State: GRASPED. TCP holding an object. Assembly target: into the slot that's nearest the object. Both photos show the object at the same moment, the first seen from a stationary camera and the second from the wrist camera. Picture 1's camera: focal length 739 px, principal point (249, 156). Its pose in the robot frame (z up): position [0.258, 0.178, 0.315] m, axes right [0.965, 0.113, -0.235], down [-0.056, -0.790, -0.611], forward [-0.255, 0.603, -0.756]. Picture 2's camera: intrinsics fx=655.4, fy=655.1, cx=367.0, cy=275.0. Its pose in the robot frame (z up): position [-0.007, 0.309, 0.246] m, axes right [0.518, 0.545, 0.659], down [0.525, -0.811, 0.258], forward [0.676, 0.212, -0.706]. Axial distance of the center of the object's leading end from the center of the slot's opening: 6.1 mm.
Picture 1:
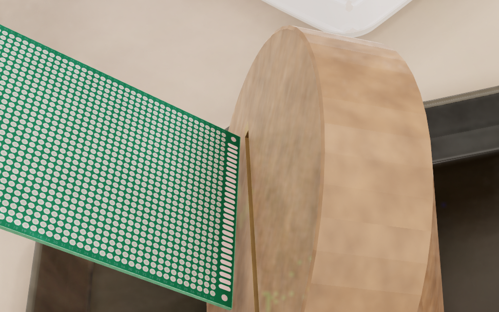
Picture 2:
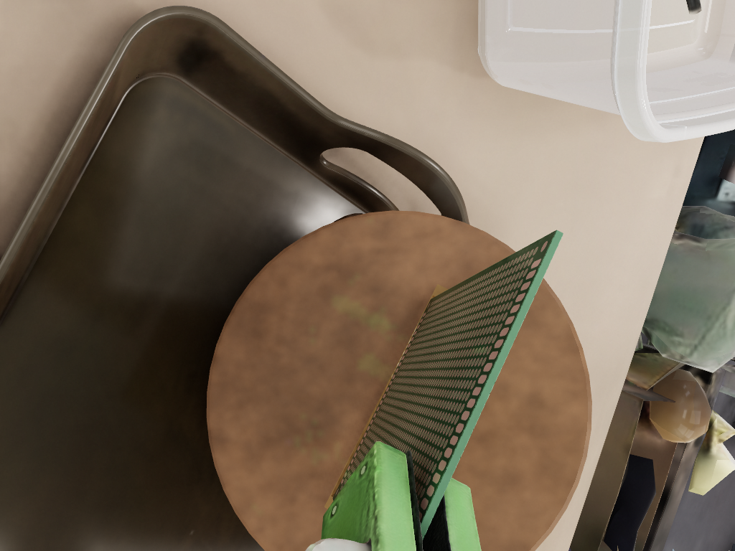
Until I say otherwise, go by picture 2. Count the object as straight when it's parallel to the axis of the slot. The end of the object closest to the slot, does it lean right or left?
It leans left.
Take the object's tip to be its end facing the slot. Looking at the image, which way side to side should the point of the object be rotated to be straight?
Right
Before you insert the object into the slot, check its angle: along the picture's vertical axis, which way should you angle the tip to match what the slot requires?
Down
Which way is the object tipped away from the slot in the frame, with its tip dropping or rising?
rising
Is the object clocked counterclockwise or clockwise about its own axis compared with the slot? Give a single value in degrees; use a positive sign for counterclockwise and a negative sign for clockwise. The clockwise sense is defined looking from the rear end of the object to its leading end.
1
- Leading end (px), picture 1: (235, 215)
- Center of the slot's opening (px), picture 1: (251, 217)
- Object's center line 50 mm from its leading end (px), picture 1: (115, 165)
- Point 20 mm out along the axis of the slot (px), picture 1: (199, 210)
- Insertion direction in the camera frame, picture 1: [0.96, 0.14, 0.25]
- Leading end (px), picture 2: (384, 396)
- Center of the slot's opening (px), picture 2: (388, 396)
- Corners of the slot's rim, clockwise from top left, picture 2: (432, 295), (444, 300), (342, 502), (330, 495)
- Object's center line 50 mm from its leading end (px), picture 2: (408, 402)
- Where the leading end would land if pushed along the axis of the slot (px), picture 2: (387, 397)
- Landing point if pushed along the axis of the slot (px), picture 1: (251, 217)
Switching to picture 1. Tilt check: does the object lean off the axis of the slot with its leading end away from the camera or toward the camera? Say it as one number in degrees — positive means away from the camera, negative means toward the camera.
11
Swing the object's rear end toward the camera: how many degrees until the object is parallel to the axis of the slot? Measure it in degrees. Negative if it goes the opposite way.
-11
